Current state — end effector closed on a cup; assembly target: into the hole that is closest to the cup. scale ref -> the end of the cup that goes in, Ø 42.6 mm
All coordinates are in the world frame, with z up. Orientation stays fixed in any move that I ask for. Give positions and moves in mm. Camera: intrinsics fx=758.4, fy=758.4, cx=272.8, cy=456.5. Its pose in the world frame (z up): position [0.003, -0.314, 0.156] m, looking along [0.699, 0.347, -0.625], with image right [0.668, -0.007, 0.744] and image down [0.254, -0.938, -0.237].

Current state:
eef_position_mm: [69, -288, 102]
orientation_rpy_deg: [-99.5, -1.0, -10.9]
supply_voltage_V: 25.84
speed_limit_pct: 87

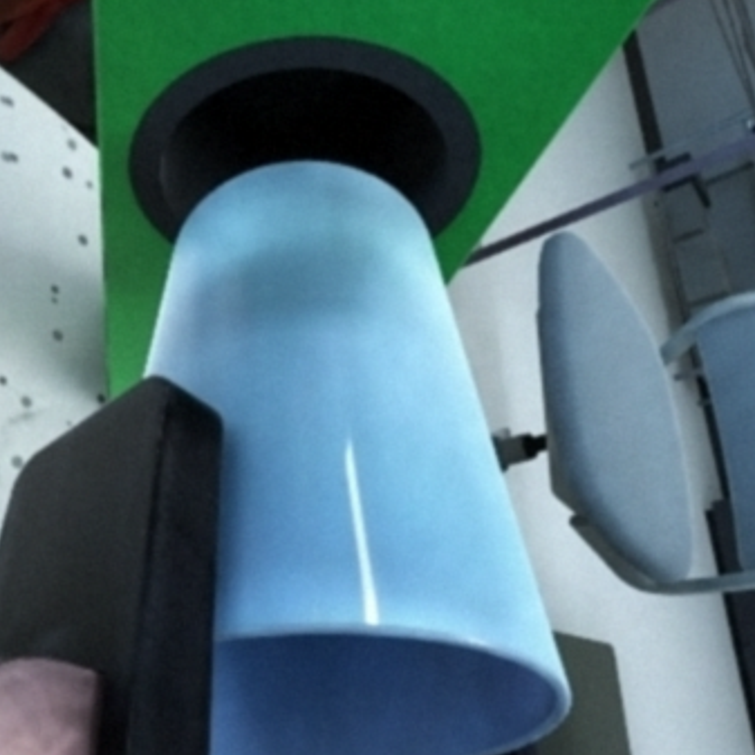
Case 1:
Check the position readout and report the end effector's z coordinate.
102
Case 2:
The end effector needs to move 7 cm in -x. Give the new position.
[-1, -288, 102]
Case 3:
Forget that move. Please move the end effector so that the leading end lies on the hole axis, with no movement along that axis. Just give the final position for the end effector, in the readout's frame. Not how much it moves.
[70, -288, 102]
